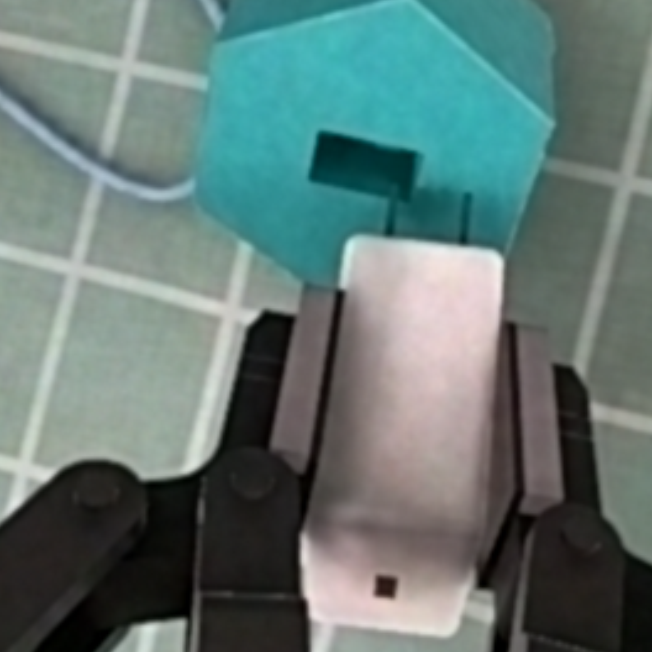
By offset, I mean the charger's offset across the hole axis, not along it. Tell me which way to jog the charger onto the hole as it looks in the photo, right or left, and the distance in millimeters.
Left, 11.9 millimeters
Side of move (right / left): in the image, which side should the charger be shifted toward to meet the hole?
Left
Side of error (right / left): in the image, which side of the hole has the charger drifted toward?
Right
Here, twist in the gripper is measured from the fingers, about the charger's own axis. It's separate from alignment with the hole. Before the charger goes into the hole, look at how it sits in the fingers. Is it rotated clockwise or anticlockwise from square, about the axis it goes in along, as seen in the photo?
It's rotated anticlockwise from square.
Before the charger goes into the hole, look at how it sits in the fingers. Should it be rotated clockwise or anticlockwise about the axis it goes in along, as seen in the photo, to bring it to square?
It should be rotated clockwise.
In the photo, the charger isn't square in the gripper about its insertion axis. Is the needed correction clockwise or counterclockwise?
Clockwise
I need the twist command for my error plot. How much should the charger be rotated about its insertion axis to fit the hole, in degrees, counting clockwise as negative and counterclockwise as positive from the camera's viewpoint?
-8°
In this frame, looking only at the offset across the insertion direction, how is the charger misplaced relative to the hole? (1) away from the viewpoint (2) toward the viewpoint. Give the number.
1
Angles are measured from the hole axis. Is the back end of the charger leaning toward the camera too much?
No
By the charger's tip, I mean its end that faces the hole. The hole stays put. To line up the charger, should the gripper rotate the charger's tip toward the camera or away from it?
Rotate the tip 14° away from the camera.
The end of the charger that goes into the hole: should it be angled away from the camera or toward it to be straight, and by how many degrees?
Away from the camera, 14°
